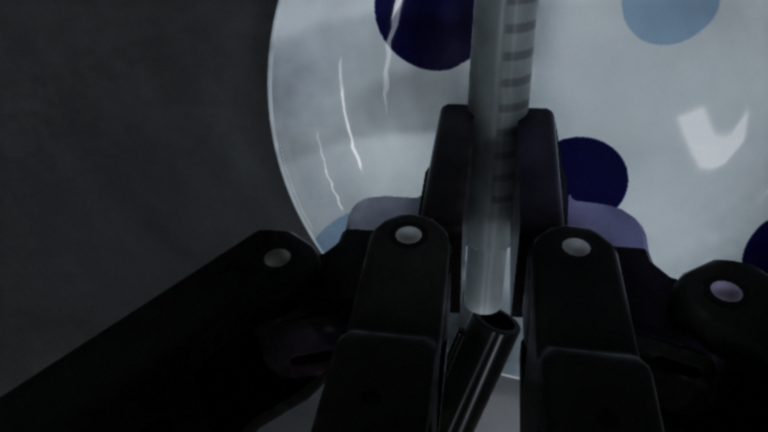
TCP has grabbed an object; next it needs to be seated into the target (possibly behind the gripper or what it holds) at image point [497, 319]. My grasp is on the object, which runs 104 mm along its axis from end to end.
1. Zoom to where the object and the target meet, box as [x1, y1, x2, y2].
[390, 200, 580, 390]
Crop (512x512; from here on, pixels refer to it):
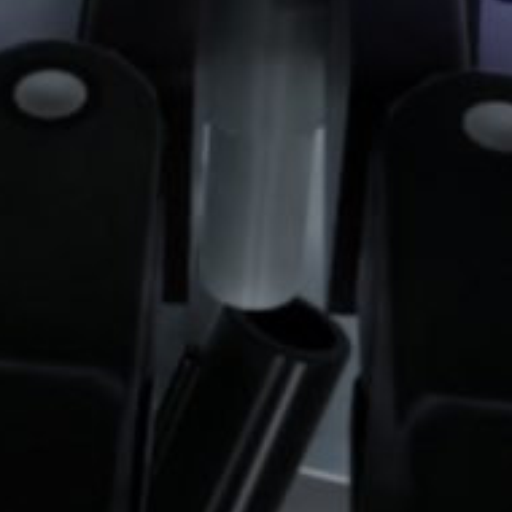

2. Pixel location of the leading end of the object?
(250, 276)

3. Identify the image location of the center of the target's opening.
(288, 321)

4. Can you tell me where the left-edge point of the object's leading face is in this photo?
(201, 265)

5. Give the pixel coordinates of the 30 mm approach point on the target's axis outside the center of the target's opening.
(423, 24)

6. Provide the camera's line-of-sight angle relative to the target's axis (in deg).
64.6°

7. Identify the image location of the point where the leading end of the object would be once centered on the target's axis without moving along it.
(312, 269)

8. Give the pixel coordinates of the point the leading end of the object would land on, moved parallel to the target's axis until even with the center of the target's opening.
(226, 330)

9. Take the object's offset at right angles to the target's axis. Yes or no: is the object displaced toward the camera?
Yes

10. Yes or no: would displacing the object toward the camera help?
No

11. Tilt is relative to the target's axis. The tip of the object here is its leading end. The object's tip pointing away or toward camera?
away

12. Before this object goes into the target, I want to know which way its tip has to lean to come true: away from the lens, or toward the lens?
Toward the lens
